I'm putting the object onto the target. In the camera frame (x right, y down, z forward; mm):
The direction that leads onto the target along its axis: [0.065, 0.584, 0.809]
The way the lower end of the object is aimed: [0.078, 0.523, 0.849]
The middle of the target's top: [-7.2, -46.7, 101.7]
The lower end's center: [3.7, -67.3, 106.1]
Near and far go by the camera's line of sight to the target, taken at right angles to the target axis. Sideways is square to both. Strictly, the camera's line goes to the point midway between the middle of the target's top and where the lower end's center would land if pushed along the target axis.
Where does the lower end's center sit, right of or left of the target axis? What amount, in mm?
Right, 12 mm

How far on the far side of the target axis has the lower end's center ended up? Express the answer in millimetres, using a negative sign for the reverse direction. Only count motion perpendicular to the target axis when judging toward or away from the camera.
19

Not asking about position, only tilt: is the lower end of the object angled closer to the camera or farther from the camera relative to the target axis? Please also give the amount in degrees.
Farther, 4 degrees

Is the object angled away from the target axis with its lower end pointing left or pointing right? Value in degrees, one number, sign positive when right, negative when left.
1
